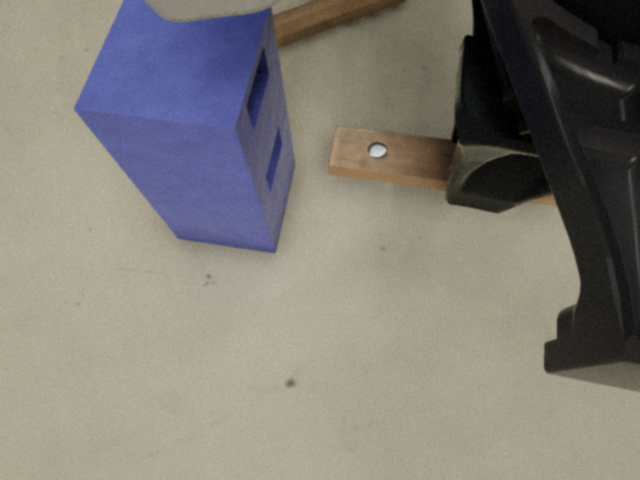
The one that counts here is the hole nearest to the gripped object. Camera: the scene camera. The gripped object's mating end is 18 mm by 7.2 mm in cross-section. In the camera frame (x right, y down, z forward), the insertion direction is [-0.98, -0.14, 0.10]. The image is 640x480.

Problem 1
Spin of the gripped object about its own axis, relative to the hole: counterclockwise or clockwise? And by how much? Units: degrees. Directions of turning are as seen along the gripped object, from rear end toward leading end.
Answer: 1° counterclockwise

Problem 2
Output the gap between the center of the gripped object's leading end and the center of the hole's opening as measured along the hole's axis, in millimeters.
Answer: 23

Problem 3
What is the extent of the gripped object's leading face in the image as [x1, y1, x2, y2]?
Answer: [327, 124, 335, 175]

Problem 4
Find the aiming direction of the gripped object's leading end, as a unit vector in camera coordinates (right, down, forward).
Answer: [-0.98, -0.15, 0.10]

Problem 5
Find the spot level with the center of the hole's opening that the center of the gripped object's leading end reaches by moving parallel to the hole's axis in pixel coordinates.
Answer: [273, 142]

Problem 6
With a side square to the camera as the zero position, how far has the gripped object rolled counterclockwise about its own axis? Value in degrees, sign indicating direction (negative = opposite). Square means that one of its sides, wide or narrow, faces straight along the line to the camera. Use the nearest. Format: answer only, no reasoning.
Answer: -32

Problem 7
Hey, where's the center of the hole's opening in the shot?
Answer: [274, 160]

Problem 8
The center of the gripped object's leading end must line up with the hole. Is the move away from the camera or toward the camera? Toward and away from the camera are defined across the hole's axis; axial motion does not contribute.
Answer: Away

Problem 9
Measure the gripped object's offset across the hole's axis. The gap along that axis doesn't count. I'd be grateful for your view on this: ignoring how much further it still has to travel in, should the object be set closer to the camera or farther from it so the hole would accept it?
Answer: farther

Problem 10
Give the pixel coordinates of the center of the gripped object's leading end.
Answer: [332, 149]

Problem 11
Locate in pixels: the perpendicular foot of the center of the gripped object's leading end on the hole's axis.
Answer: [331, 167]

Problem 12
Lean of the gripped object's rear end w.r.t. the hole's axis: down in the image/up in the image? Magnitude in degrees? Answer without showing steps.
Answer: 0°

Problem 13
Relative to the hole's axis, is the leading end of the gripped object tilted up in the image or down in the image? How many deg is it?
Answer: 0°
